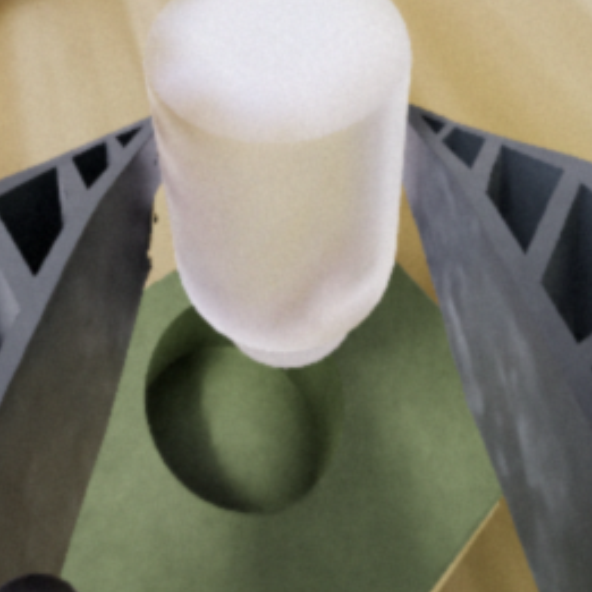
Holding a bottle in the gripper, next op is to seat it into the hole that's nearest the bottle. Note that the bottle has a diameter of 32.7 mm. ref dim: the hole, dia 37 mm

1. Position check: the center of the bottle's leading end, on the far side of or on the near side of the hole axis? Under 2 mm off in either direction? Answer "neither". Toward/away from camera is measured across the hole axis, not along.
neither

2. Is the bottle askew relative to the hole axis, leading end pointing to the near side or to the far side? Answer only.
far side

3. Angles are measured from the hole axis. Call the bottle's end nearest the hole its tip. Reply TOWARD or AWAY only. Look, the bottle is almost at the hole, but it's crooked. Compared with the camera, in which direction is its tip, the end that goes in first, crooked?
AWAY

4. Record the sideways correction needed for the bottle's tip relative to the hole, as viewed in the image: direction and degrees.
Left, 13°

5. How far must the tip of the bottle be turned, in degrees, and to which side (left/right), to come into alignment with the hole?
13 degrees, left
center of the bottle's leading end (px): (288, 295)
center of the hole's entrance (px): (247, 389)
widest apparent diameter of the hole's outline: 222 px
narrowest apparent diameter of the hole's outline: 197 px
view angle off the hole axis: 29°
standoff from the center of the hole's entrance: 31.7 mm
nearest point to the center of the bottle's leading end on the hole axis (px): (288, 286)
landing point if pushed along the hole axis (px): (246, 398)
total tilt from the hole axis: 15°
